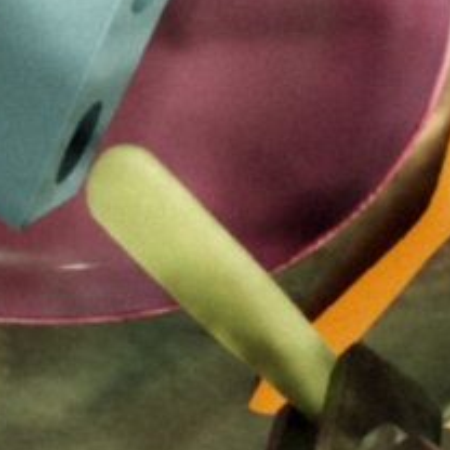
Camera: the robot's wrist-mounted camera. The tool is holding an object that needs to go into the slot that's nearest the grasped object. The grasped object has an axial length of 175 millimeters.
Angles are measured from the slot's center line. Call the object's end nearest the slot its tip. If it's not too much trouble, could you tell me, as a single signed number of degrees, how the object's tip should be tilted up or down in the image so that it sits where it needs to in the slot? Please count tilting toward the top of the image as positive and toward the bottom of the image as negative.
-10°
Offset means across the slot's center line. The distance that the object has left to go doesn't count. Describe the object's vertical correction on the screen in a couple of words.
Move it up
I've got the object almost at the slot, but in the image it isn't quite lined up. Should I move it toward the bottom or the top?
top
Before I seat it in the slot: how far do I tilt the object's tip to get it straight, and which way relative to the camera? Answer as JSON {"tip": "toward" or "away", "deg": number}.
{"tip": "toward", "deg": 2}
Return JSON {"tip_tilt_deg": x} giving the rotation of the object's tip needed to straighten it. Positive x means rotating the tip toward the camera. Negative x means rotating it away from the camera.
{"tip_tilt_deg": 2}
